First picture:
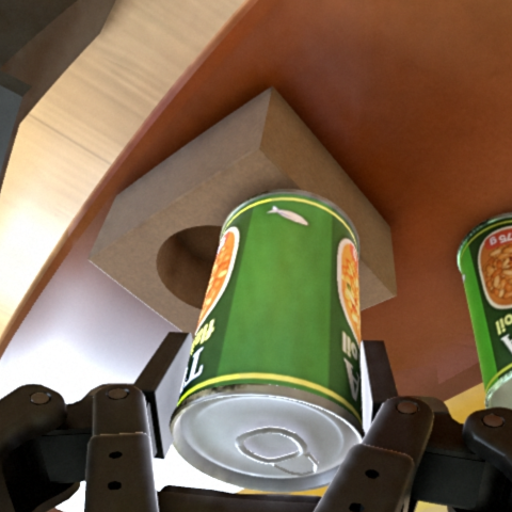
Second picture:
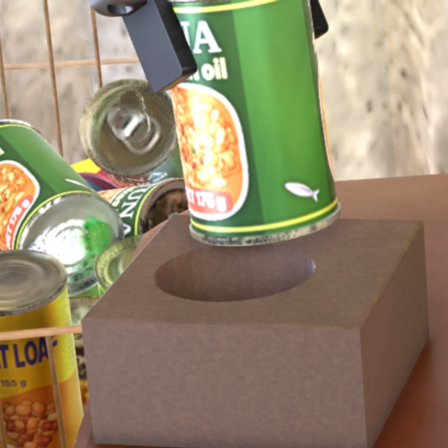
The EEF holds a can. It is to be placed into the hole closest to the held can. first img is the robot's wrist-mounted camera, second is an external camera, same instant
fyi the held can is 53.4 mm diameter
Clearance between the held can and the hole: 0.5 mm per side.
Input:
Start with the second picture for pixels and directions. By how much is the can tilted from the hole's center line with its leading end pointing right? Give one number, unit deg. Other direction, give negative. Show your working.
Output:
Leading end at (266, 223)
50 mm back along its center line: (245, 84)
If it were straight, that would be at (255, 86)
The difference has a component of 9.8 px left
At about 2.9 px/mm, that's 9.8 / 2.9 = 3.4 mm
Its rear end leans asin(3.4 / 50) = 4° that way, so its leading end points right
Final answer: 4
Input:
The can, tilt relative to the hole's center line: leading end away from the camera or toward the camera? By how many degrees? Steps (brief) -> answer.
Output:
If it were straight, the can would be seen about 70° from end-on
It's seen about 75° from end-on
Its rear end leans 75 - 70 = 5° away from the camera, so its leading end points toward the camera
Final answer: toward, 5°
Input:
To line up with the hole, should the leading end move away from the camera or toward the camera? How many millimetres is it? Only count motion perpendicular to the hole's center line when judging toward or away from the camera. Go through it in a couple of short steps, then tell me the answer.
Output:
The second picture: leading end at (266, 223), hole at (234, 271)
The first picture: leading end at (289, 247), hole at (218, 273)
Let g be the gap along the axis, d the offset away from the second picture's camera, and s the offset to the right in the second picture
s ≈ 12.2 mm
In the second picture it looks 16.1 mm out along the axis: 0.93 g + 0.36 d = 16.1
In the first picture it looks -15.5 mm out along the axis: 0.75 g - 0.62 d + 0.25 s = -15.5
Solving: g = 3.9 mm, d = 34.6 mm
Final answer: toward, 34.6 mm
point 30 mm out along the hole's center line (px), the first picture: (207, 330)
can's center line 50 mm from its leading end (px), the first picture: (277, 345)
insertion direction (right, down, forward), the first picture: [0.03, -0.68, 0.73]
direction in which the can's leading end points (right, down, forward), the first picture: [0.04, -0.61, 0.79]
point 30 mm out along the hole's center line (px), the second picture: (227, 187)
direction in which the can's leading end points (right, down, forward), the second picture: [0.13, 0.95, 0.28]
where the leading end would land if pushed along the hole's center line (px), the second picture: (266, 233)
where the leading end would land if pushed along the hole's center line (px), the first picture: (290, 240)
